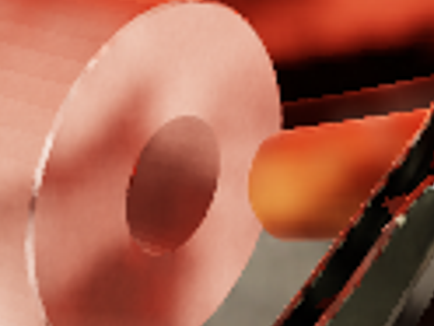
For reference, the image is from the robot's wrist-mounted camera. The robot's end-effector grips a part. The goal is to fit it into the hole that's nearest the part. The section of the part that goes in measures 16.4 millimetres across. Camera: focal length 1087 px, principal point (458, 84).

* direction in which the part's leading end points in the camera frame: [-0.86, 0.13, 0.49]
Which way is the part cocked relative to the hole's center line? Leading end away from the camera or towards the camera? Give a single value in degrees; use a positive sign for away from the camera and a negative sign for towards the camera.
11
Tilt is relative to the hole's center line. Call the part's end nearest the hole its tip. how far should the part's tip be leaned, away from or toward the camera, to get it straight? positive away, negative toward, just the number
-11°
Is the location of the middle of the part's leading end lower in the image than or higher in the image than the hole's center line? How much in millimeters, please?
higher, 3.2 mm
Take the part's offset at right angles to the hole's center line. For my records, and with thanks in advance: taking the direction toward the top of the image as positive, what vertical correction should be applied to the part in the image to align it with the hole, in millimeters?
-3.2 mm
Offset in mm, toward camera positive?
-3.3 mm
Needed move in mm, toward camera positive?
3.3 mm
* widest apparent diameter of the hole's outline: 145 px
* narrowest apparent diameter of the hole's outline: 85 px
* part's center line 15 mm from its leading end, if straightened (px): (353, 213)
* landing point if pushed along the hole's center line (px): (194, 168)
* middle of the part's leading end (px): (265, 188)
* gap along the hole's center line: 12.9 mm
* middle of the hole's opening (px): (175, 185)
